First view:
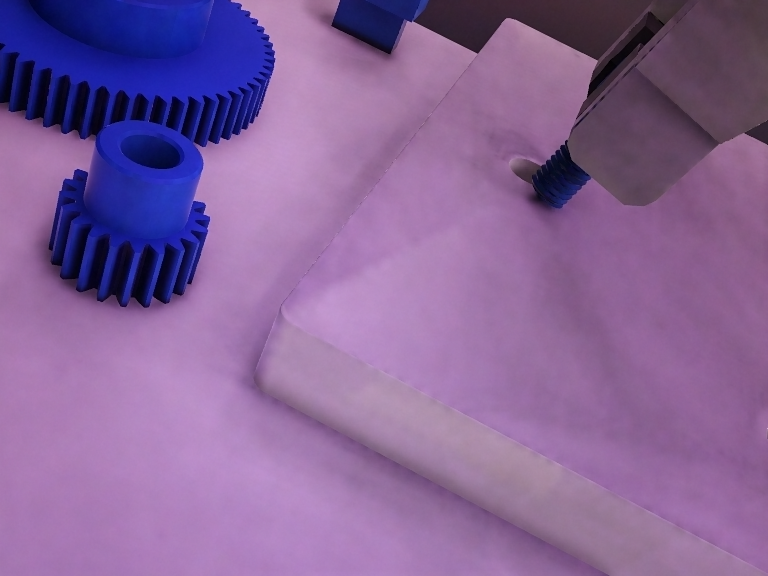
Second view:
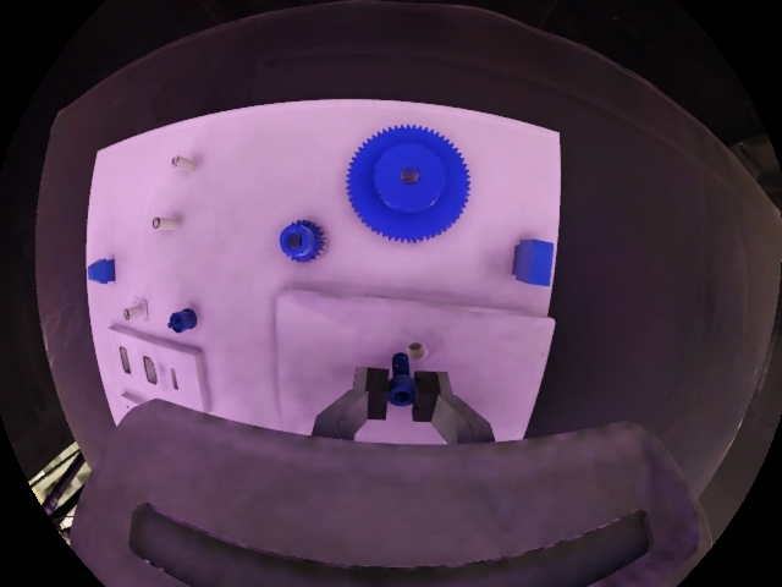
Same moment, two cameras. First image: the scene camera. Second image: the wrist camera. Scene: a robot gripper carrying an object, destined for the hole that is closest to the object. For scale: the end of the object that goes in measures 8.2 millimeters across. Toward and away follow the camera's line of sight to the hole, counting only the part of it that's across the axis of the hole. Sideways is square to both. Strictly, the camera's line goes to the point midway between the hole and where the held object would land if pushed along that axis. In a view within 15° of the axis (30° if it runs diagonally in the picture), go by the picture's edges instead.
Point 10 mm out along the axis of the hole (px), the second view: (417, 358)
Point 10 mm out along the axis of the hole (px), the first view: (554, 128)
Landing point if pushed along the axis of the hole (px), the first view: (543, 197)
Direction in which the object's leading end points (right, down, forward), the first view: [-0.58, 0.61, 0.54]
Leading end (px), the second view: (400, 358)
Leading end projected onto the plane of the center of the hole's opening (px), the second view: (400, 357)
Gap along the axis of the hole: 1 mm
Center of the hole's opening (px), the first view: (531, 171)
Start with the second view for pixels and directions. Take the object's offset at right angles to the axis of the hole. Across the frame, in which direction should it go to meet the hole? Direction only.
right
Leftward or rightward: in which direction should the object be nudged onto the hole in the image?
Rightward
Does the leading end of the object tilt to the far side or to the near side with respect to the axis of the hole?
Near side
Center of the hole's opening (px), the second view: (416, 351)
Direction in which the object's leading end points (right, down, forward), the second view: [0.01, -0.41, 0.91]
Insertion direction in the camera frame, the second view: [0.03, -0.15, 0.99]
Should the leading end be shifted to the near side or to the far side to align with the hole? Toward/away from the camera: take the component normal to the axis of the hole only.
Near side
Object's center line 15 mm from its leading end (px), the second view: (400, 377)
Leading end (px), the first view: (546, 192)
